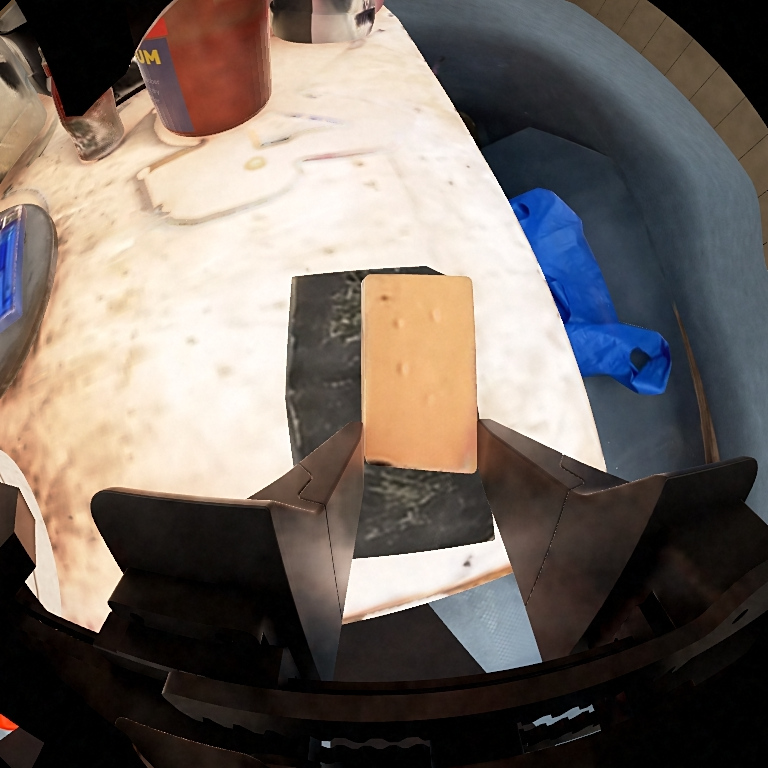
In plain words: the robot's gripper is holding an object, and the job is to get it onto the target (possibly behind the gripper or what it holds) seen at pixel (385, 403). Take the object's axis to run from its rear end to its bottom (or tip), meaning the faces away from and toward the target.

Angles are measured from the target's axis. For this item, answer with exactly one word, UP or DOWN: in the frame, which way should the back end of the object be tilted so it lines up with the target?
UP
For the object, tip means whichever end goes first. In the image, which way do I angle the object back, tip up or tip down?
Tip down
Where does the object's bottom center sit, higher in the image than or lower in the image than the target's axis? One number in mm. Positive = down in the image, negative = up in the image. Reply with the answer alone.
-9.8
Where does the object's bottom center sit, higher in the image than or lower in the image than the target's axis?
higher
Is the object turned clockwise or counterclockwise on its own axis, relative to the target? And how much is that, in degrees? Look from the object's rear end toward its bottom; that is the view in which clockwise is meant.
5° clockwise
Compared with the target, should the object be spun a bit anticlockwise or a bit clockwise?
anticlockwise
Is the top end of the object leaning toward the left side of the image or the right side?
Left side
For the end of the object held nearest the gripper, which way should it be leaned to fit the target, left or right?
right
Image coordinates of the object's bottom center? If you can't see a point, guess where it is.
x=413, y=368
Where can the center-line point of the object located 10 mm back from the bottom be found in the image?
x=417, y=364
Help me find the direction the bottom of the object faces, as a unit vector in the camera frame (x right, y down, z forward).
[-0.07, 0.08, 0.99]
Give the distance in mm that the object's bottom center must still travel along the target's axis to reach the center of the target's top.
Hard to tell when looking along the axis: roughly 1 to 15 mm. A side view would help.
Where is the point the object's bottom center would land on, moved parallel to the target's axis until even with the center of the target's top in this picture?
x=406, y=376
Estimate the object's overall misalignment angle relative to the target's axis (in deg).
10
